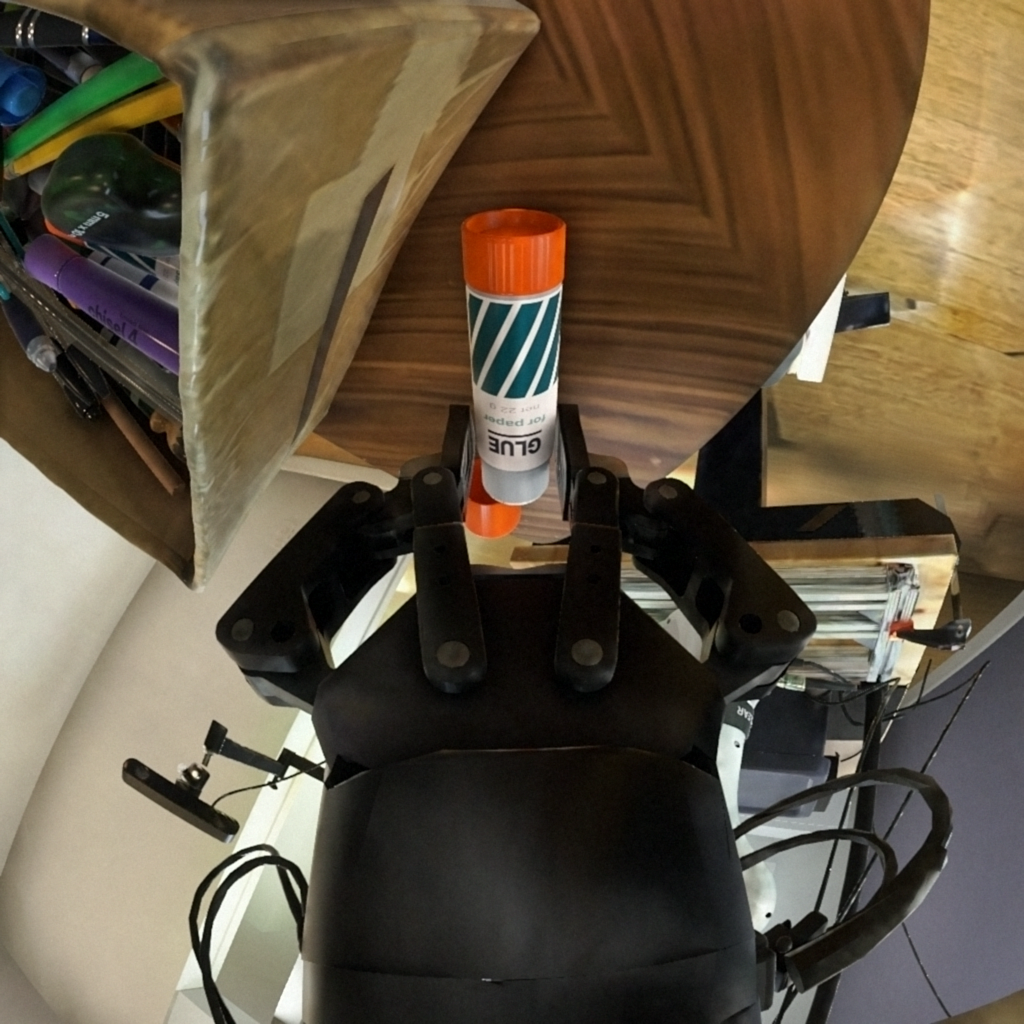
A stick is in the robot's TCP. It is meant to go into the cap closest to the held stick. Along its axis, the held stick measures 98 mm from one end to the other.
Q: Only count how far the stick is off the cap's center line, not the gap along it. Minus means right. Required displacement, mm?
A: 10 mm
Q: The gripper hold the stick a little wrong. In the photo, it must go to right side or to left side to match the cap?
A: Left side
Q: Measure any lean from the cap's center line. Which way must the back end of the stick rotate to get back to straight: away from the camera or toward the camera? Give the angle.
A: Toward the camera, 5°
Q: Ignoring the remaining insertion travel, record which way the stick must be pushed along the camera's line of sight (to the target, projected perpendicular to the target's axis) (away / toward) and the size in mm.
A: Away, 17 mm
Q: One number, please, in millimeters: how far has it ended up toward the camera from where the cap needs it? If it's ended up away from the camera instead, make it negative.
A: +17 mm
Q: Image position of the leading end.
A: (515, 484)
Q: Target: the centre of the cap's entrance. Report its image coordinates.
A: (489, 479)
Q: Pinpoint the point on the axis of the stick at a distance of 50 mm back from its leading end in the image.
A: (514, 371)
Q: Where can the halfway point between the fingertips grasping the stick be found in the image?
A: (515, 427)
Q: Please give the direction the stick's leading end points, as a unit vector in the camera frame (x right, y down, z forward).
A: [0.01, 0.67, 0.75]
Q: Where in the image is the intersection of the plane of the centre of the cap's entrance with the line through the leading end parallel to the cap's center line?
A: (515, 512)
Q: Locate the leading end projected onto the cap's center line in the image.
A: (488, 451)
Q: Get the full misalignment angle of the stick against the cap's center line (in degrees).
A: 6 deg
